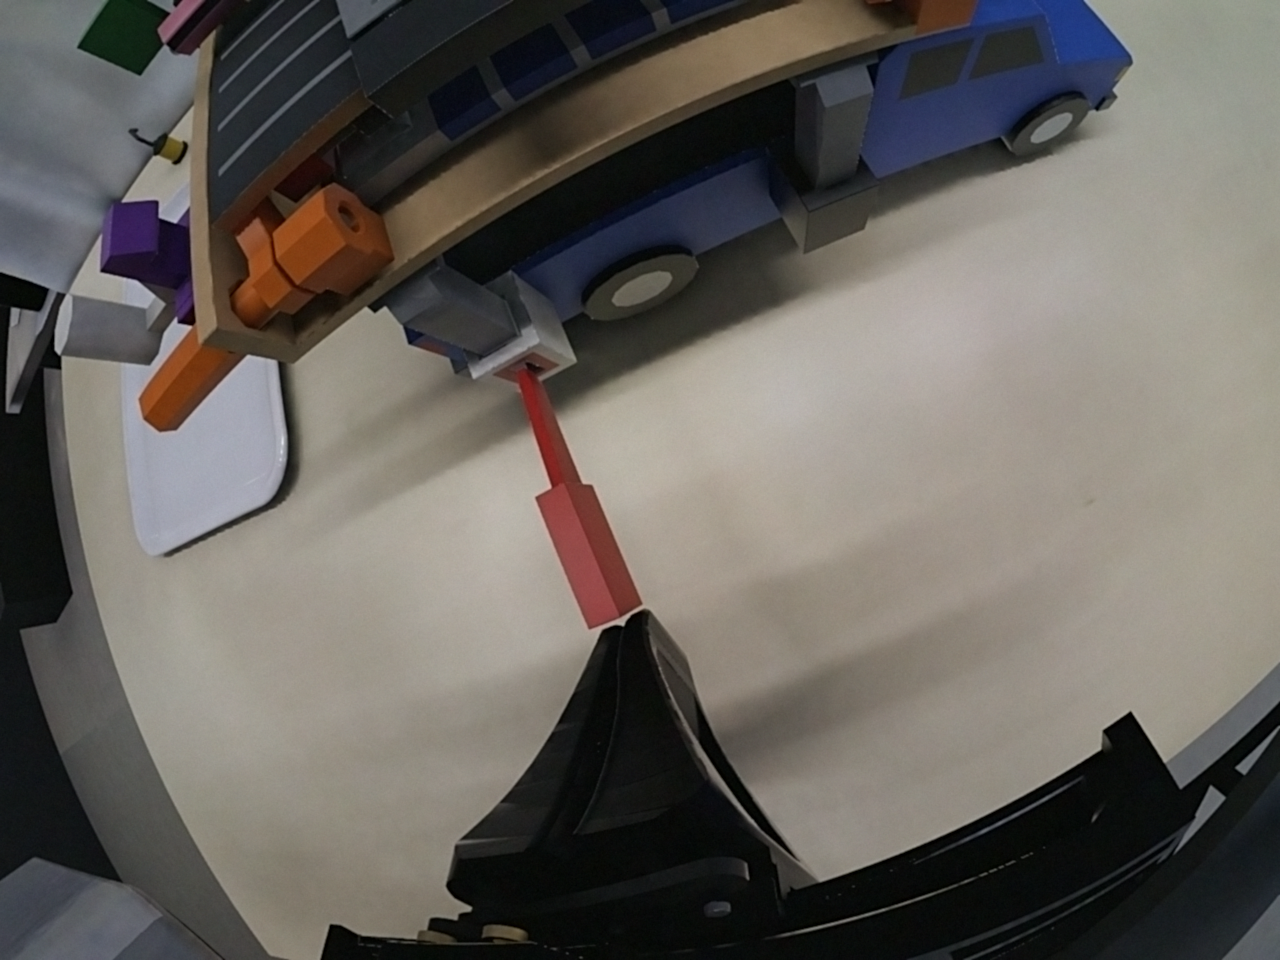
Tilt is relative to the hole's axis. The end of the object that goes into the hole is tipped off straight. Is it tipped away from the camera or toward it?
away
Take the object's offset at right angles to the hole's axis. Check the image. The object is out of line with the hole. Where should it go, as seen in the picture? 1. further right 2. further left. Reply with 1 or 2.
1
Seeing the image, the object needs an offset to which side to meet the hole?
The right
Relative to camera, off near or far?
Near
